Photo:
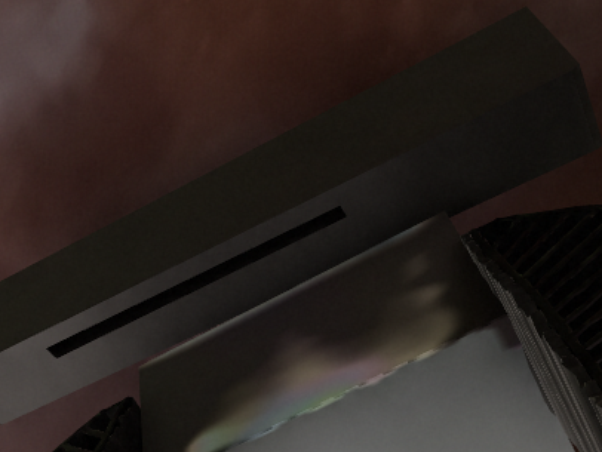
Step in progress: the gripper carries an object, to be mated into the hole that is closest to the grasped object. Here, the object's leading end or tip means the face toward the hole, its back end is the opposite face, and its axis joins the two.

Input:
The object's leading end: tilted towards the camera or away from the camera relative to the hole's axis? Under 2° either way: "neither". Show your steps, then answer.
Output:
If it were straight, the object would be seen about 40° from end-on
It's seen about 39° from end-on
Its back end leans 40 - 39 = 1° towards the camera, so its leading end points away from the camera
So: neither
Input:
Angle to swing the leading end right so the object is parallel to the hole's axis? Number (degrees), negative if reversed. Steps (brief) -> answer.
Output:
Leading end at (287, 295)
20 mm back along its center line: (308, 379)
If it were straight, that would be at (300, 382)
The difference has a component of 8.5 px right
At about 6.89 px/mm, that's 8.5 / 6.89 = 1.2 mm
Its back end leans asin(1.2 / 20) = 3° that way, so its leading end points left
So: 3
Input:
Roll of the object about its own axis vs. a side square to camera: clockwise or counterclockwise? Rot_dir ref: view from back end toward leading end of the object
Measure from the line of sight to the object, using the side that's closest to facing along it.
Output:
counterclockwise
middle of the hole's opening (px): (189, 286)
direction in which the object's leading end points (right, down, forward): [-0.13, -0.61, 0.78]
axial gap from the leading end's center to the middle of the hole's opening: 4.4 mm
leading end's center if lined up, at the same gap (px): (189, 303)
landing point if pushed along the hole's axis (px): (284, 278)
